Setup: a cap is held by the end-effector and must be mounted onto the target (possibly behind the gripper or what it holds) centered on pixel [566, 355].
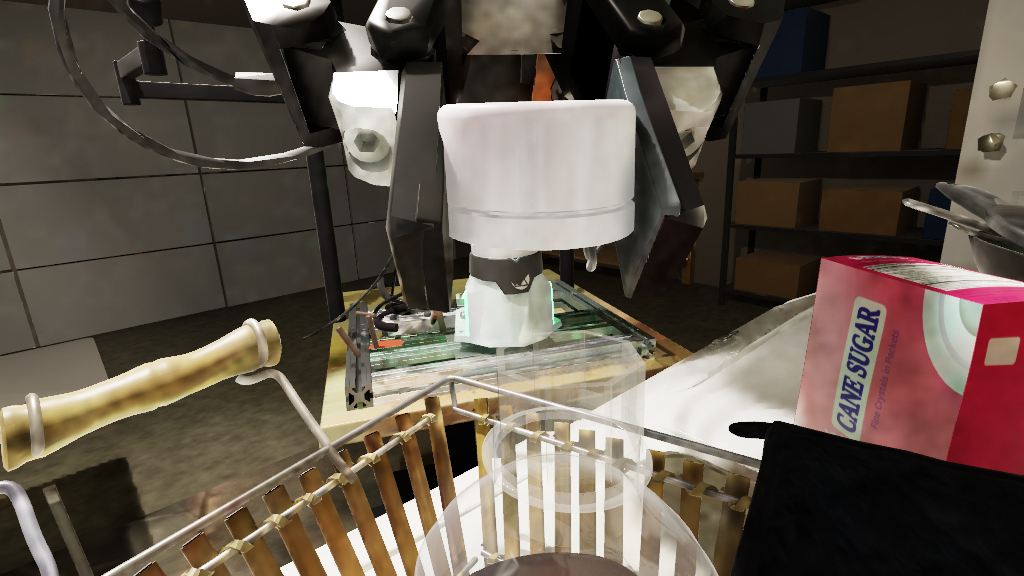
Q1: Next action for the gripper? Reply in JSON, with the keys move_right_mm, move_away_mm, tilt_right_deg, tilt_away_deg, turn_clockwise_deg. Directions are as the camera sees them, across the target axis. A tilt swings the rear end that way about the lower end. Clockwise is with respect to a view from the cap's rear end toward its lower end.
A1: {"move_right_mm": 4.6, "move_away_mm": -1.3, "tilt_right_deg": -1, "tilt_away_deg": 4, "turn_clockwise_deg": 0}
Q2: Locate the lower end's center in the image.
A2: (536, 226)
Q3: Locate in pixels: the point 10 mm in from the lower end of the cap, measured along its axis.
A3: (535, 164)
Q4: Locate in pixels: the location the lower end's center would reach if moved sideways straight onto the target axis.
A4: (564, 226)
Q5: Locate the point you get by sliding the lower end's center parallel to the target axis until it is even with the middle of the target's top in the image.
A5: (540, 353)
